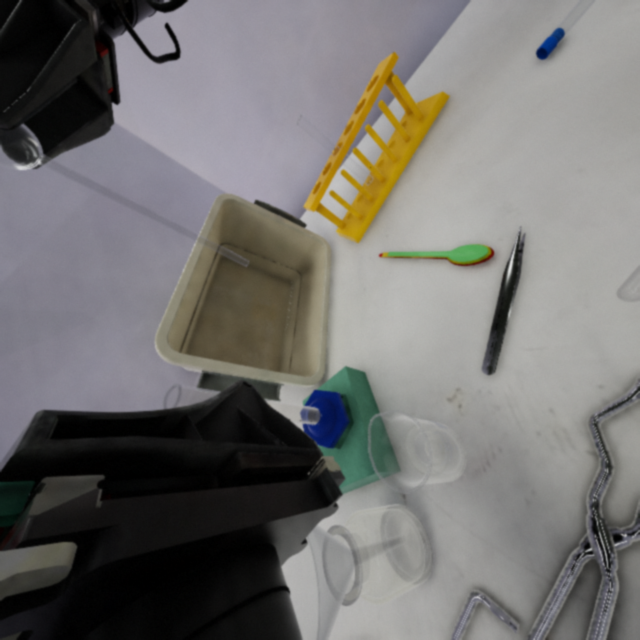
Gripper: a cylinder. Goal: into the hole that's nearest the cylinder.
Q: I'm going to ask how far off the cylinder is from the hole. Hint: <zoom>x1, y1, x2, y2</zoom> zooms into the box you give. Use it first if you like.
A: <zoom>70, 270, 380, 580</zoom>
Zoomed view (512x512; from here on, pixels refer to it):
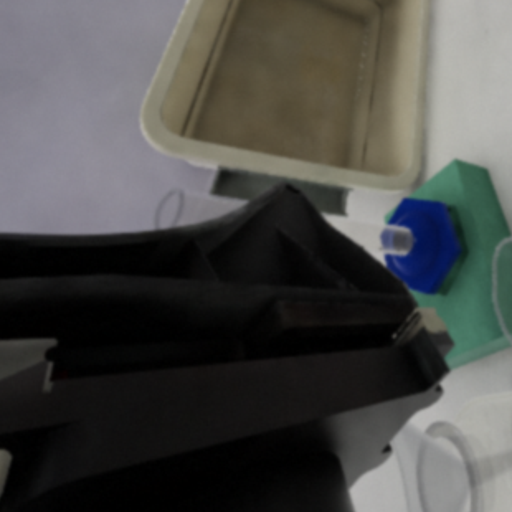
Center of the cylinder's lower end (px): (420, 243)
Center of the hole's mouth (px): (435, 245)
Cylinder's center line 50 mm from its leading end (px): (366, 236)
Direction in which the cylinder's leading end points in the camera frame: [0.58, 0.38, 0.72]
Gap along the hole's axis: 18.2 mm
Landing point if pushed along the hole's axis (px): (441, 245)
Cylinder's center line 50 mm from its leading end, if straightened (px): (351, 233)
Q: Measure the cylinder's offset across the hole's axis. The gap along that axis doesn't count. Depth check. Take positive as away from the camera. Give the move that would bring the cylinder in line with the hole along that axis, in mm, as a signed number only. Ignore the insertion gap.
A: +6.3
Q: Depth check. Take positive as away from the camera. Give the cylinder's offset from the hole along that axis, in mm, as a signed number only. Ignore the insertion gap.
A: -6.3
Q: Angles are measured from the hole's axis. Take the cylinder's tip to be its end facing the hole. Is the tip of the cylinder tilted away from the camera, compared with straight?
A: Yes
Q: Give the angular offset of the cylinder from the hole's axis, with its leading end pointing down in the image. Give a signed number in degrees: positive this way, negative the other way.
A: -0.3
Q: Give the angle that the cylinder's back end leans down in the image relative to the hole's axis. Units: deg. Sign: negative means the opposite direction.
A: +0.3
